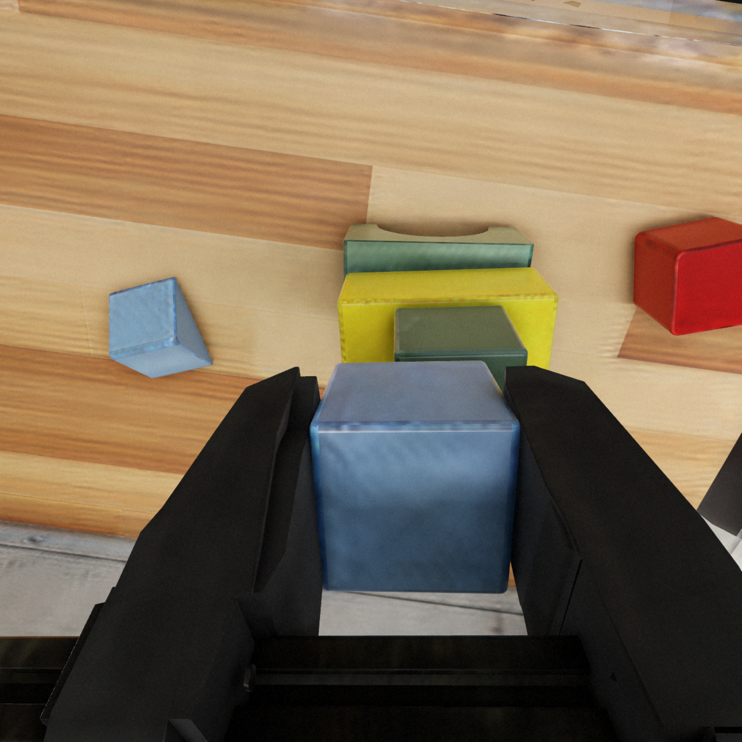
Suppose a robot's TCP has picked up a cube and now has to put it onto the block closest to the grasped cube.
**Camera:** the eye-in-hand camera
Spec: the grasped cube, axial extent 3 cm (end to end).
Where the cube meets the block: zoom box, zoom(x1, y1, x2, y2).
zoom(150, 250, 570, 670)
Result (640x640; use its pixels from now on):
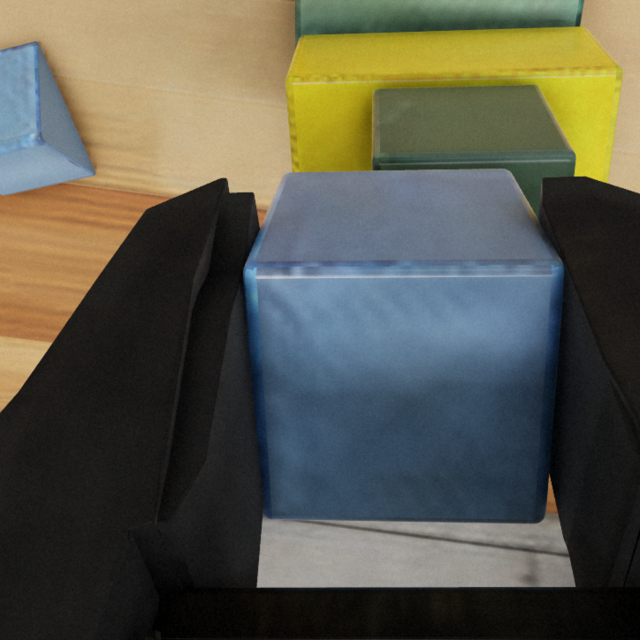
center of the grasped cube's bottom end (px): [395, 271]
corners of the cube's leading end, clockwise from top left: [281, 168], [511, 166], [502, 366], [291, 365]
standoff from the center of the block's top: 14.1 mm
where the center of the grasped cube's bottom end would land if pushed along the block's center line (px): [393, 218]
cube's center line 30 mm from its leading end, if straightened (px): [401, 443]
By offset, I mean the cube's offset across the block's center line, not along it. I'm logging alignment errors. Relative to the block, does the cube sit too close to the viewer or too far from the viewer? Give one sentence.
It sits too close to the viewer.
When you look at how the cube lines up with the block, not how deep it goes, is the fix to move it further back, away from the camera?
Yes
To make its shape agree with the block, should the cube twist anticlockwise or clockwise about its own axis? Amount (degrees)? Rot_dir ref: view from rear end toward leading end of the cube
anticlockwise, 1 deg
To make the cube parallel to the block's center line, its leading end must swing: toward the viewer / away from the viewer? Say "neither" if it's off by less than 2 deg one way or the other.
toward
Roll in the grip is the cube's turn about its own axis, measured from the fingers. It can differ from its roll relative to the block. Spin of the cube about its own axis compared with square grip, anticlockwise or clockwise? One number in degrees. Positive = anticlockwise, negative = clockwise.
-2
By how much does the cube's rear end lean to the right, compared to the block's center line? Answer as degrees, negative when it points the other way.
+1
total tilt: 9 deg
